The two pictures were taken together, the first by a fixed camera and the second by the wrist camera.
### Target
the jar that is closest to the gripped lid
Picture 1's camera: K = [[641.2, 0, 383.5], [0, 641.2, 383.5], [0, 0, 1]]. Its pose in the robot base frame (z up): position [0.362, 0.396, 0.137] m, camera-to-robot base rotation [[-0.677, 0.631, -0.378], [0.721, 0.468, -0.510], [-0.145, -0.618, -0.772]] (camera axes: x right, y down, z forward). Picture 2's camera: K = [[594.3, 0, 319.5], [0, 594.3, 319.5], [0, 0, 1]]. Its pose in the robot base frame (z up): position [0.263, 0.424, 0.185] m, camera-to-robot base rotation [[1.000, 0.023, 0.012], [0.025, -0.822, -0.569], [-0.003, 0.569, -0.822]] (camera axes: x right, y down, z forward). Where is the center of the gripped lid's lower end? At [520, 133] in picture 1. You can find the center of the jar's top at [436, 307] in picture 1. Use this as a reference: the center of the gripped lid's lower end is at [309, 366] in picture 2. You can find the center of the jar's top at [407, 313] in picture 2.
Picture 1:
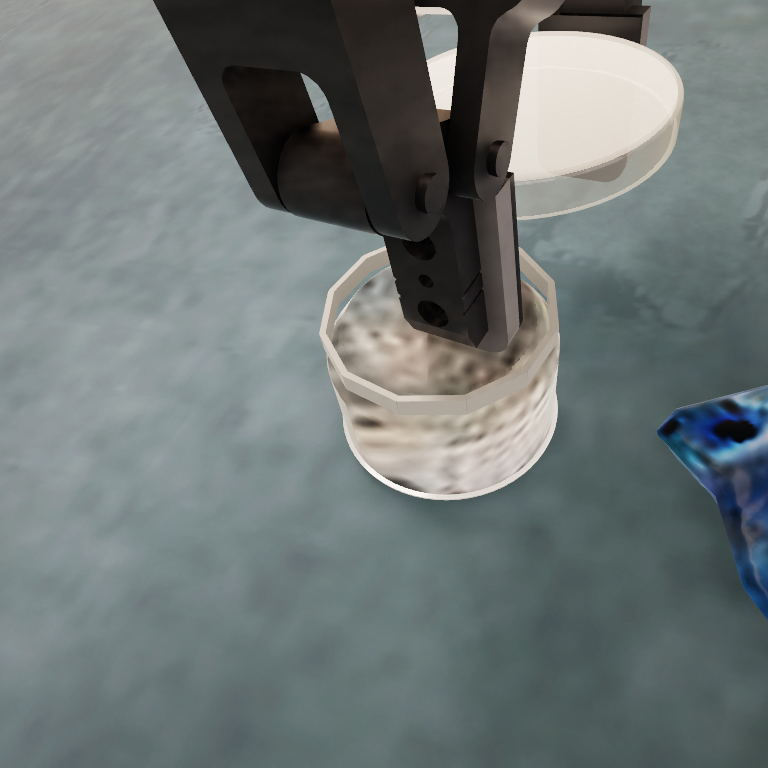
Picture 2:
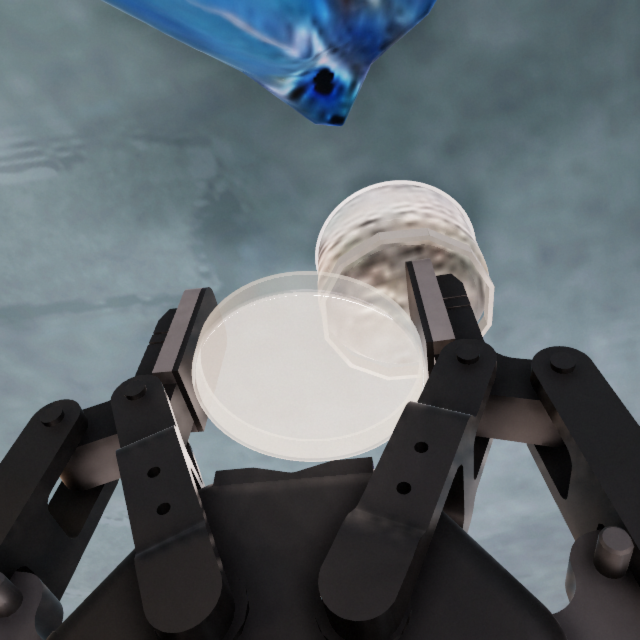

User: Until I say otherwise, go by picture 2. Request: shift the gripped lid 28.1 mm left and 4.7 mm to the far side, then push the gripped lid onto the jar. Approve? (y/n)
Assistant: No. That move goes the wrong way. Tilt the gripped lid's back end 3° to the near side, pivoting on its leading end. Move the gripped lid 28.1 mm right and 4.7 mm to the far side. Then guide it straight on.
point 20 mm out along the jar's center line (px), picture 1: [428, 234]
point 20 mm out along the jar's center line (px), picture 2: [415, 355]
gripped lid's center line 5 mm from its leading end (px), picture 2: [309, 379]
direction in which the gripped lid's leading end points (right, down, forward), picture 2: [0.02, -0.61, 0.79]
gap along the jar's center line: 26.6 mm
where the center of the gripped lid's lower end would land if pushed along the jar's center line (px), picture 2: [311, 309]
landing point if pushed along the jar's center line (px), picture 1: [517, 237]

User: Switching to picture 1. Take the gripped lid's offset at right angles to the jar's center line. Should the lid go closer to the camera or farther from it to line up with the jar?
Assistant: Closer
